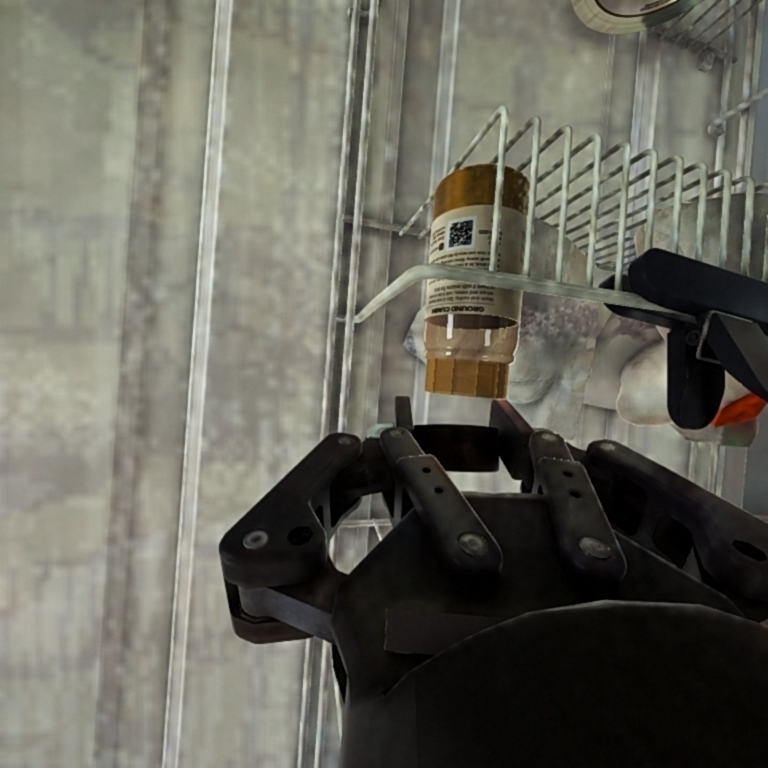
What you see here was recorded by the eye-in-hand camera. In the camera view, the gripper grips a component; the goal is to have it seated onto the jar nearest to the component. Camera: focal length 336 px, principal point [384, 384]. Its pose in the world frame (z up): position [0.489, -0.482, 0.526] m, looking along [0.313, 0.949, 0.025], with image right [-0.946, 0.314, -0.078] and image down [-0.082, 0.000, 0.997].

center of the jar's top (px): [464, 394]
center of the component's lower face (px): [450, 428]
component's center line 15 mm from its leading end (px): [450, 460]
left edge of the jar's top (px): [425, 391]
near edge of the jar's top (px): [465, 396]
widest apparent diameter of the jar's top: 81 px
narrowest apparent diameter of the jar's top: 3 px
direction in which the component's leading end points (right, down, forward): [0.04, -0.98, 0.21]
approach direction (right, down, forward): [0.08, -1.00, -0.03]
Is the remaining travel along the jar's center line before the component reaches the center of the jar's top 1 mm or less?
no
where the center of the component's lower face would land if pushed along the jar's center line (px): [453, 393]
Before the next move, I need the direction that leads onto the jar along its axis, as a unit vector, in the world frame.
[0.00, 0.00, -1.00]
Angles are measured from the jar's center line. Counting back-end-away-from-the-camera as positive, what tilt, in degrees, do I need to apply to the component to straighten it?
13 degrees
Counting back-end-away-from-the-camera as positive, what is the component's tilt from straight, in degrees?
-13 degrees
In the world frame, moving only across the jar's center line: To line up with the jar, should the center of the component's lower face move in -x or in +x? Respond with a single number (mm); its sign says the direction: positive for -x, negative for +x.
+5.2
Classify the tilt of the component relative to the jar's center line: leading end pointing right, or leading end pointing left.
left
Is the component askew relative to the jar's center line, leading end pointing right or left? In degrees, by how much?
left, 5 degrees
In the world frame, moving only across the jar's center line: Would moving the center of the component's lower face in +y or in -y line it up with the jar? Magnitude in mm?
Hard to tell from this view: probably between 17.0 mm -y and 6.0 mm +y. I'd look again from closer, or from another side.
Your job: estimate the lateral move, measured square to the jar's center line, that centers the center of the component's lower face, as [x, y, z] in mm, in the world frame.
[-5.2, 0.6, 0.0]
